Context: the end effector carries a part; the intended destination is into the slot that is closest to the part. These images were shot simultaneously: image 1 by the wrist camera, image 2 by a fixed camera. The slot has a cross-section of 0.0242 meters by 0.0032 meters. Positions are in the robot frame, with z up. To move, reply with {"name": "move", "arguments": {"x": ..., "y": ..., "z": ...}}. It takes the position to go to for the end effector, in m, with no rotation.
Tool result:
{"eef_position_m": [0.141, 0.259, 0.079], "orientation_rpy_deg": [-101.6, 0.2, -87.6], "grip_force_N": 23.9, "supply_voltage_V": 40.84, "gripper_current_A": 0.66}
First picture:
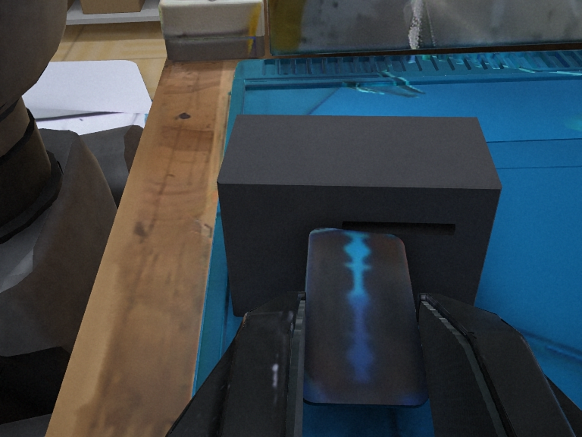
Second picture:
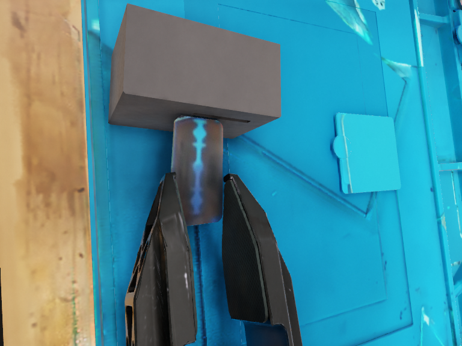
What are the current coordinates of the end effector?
[0.141, 0.259, 0.079]
